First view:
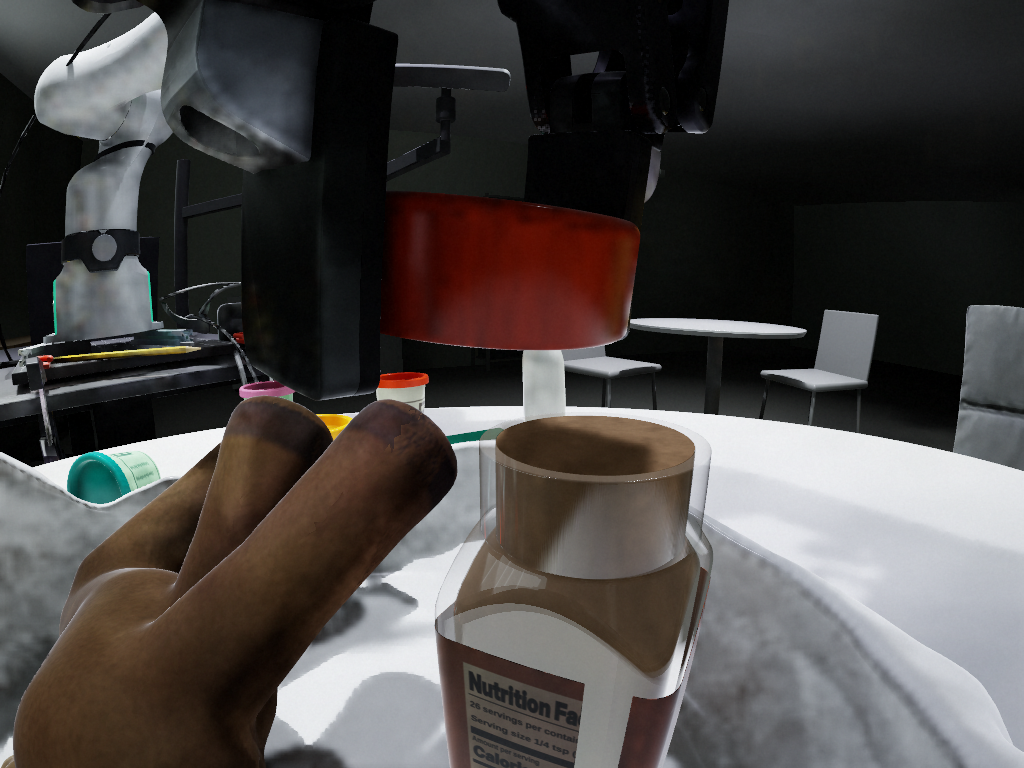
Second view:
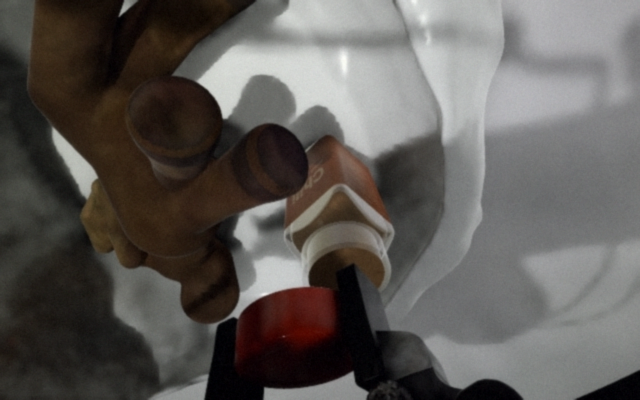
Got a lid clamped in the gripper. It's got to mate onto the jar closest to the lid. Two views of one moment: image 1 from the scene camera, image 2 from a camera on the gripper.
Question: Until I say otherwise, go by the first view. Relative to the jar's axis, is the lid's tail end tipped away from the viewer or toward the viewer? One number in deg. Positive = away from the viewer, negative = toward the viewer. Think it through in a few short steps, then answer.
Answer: If it were straight, the lid would be seen about 88° from end-on
It's seen about 80° from end-on
Its tail end leans 88 - 80 = 8° toward the viewer, so its leading end points away from the viewer
=> -8

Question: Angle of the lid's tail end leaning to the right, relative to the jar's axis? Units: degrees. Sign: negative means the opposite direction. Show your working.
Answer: Leading end at [473, 308]
10 mm back along its center line: [480, 239]
If it were straight, that would be at [473, 239]
The difference has a component of 9.0 px to the right
At about 7.02 px/mm, that's 9.0 / 7.02 = 1.3 mm
Its tail end leans asin(1.3 / 10) = 7° that way, so its leading end points to the left
=> 7

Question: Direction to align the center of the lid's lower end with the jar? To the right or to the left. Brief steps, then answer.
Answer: Leading end at [473, 308], jar at [595, 438]
Gap along the axis ≈ 21.0 mm
Pushed straight on, it lands at [475, 449]
Its miss has a component of 120.3 px to the left
Scale that way ≈ 6.42 px/mm
Offset = 120.3 / 6.42 = 18.7 mm
=> Right

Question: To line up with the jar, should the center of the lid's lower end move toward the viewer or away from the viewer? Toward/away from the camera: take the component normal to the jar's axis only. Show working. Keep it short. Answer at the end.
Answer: The first view: leading end at [473, 308], jar at [595, 438]
The second view: leading end at [299, 321], jar at [346, 277]
Let g be the gap along the axis, d the offset away from the first view's camera, and s the offset to the right in the first view
s ≈ -18.7 mm
In the first view it looks 17.7 mm out along the axis: 0.96 g + 0.28 d + 0.03 s = 17.7
In the second view it looks 12.7 mm out along the axis: 0.72 g - 0.6 d + 0.34 s = 12.7
Solving: g = 21.0 mm, d = -6.6 mm
=> Away
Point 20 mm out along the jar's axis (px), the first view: [599, 314]
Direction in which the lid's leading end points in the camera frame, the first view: [-0.12, 0.94, 0.32]
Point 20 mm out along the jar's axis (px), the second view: [353, 317]
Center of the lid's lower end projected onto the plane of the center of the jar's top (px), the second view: [299, 278]
